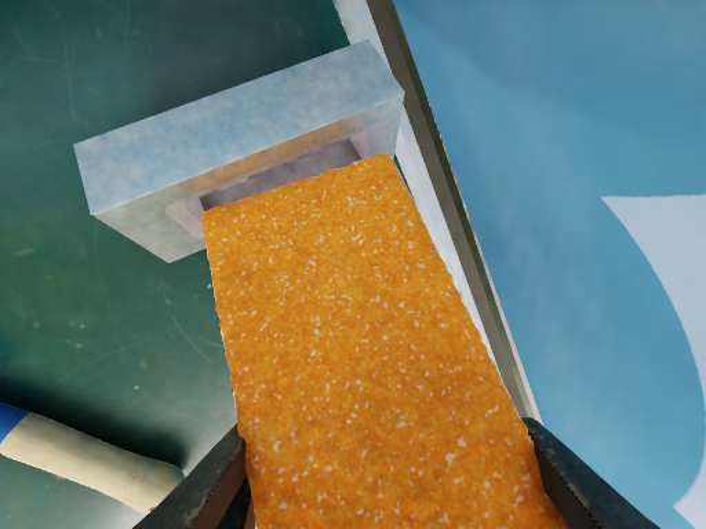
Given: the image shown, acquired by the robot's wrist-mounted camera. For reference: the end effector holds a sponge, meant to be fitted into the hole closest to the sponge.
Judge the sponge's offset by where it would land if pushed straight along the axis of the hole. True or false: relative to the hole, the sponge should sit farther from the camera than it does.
True
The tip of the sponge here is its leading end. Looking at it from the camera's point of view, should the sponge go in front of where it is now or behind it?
behind
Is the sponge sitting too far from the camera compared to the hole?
No
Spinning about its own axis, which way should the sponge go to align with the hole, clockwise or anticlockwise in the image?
It should go clockwise.
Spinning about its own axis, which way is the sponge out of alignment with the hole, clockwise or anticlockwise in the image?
It's out anticlockwise.
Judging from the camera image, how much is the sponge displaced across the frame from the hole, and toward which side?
3 mm toward the right
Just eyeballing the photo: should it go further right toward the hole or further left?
It should go further left.
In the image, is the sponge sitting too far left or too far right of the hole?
Right
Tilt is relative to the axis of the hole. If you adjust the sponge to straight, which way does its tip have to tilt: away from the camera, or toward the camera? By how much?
Toward the camera, 5 degrees
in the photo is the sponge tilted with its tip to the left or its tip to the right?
right
